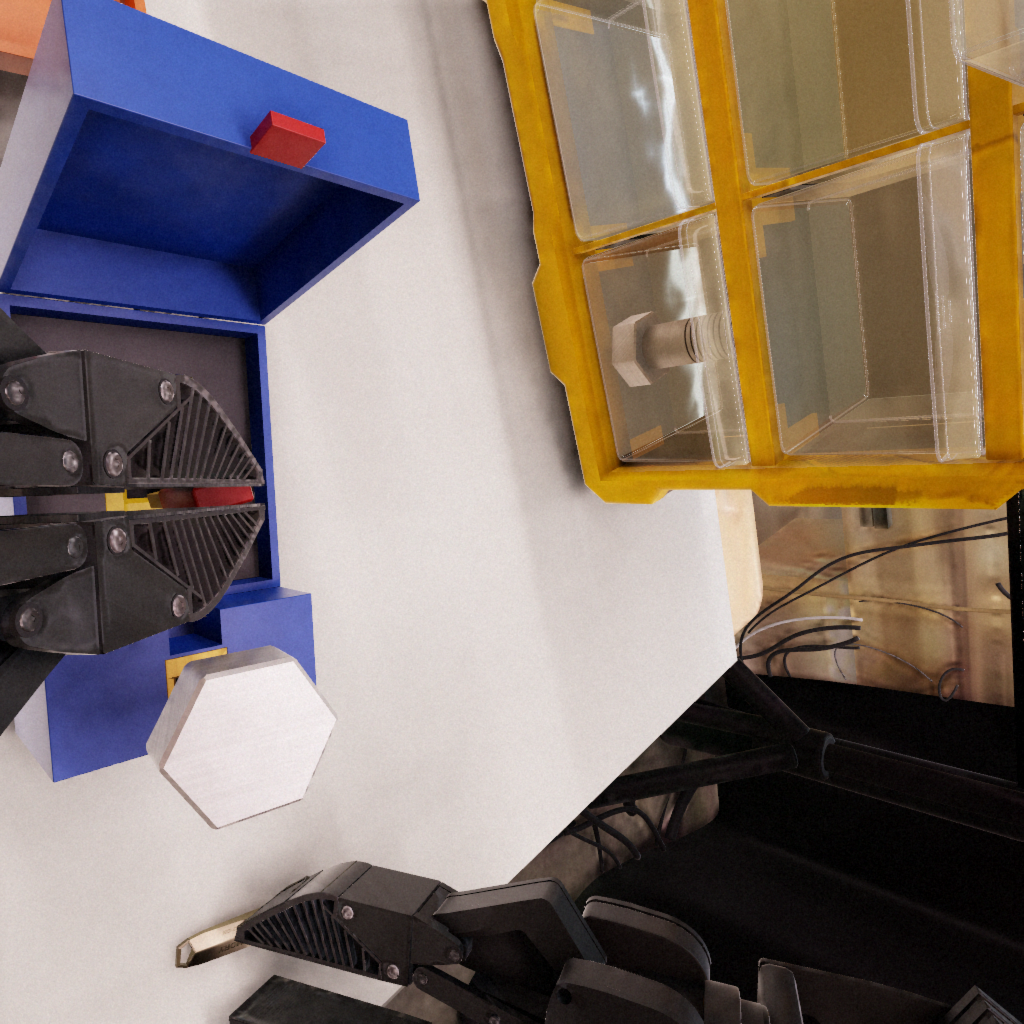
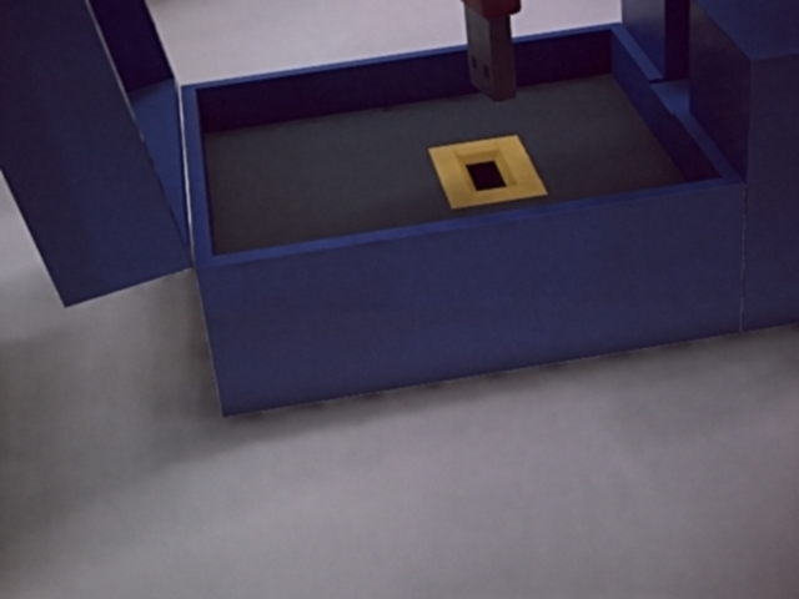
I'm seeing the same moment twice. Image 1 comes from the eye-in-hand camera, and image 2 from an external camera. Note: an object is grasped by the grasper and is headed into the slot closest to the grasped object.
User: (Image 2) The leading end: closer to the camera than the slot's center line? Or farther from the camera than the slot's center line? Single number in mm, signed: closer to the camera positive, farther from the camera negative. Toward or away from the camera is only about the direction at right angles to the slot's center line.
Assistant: -0.5

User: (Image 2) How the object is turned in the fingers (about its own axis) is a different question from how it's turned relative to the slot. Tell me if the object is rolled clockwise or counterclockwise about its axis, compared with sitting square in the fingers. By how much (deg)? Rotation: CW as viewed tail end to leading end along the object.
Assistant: 13° counterclockwise

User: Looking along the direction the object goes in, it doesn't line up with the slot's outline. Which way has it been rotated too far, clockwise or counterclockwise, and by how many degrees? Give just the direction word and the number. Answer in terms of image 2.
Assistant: counterclockwise 12

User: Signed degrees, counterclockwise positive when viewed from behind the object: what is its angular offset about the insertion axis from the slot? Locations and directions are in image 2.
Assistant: +12
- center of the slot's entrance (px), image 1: [149, 488]
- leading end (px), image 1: [167, 496]
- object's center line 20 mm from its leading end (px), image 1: [192, 495]
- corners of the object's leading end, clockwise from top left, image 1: [146, 494], [183, 484], [187, 498], [150, 508]
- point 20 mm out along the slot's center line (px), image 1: [171, 488]
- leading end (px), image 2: [493, 90]
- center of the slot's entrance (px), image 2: [485, 170]
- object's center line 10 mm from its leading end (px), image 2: [489, 39]
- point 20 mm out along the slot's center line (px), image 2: [479, 71]
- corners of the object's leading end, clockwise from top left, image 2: [470, 83], [491, 77], [517, 98], [495, 104]
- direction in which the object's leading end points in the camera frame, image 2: [0.11, 0.85, 0.51]
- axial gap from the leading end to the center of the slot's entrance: 15.8 mm
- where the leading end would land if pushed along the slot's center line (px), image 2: [498, 168]
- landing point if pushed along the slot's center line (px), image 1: [150, 496]
